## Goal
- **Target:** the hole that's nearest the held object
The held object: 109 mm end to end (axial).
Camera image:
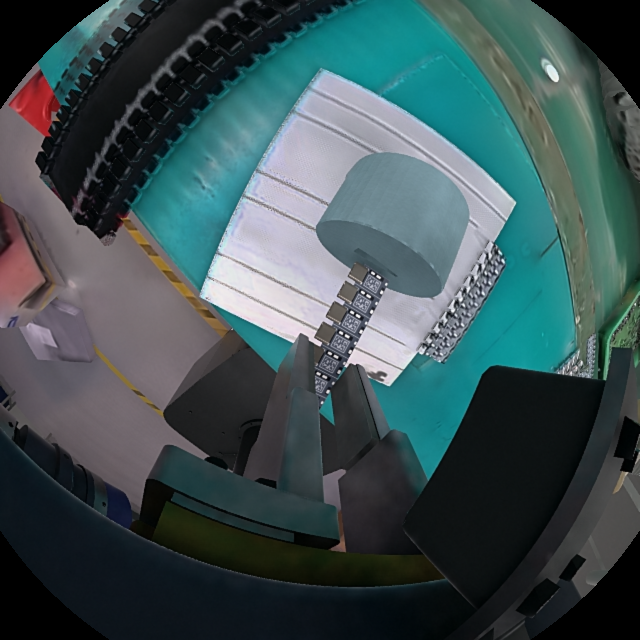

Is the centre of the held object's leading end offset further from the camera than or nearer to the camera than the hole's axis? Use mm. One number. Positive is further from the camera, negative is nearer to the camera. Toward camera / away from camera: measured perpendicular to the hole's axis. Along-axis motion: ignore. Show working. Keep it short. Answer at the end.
Leading end at (373, 270), hole at (377, 263)
Gap along the axis ≈ 1.6 mm
Pushed straight in, it lands at (375, 267)
Its miss has a component of 4.6 px further from the camera
Scale that way ≈ 0.68 px/mm
Offset = 4.6 / 0.68 = 6.8 mm
Answer: 6.8
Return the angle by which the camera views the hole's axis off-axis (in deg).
70 degrees
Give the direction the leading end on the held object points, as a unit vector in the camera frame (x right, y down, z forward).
[0.47, -0.88, 0.06]
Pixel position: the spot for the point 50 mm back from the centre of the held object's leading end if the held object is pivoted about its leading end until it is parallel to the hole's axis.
(325, 362)
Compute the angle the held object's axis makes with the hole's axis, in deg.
1 degree
